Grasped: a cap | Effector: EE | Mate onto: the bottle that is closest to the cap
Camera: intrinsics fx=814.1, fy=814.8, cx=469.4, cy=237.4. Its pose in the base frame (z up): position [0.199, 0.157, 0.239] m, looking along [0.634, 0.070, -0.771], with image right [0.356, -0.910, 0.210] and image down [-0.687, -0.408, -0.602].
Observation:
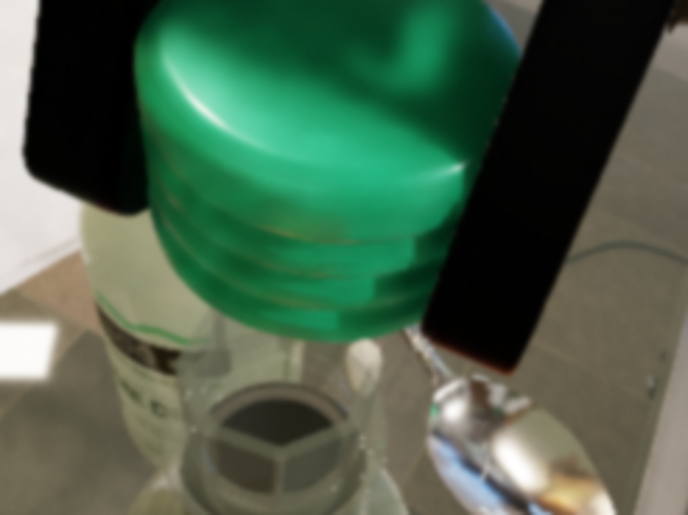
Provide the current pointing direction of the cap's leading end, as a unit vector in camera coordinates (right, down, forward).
[-0.21, 0.61, 0.76]
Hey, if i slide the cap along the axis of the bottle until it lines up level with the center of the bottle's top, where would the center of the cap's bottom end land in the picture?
(308, 355)
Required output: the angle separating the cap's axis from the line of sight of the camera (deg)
40°
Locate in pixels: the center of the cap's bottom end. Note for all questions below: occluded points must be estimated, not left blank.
(325, 209)
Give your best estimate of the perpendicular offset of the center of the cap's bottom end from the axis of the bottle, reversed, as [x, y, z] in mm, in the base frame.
[-2.0, 1.8, 0.0]
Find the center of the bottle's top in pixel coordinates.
(282, 363)
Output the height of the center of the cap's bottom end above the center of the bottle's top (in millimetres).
24.0 mm
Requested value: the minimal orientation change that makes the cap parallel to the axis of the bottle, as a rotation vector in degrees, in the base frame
[0, -1, 0]
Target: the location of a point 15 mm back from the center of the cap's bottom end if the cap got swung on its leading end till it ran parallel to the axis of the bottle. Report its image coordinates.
(342, 65)
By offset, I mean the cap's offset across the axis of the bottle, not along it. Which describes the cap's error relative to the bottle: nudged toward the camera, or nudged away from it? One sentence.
It's nudged away from the camera.
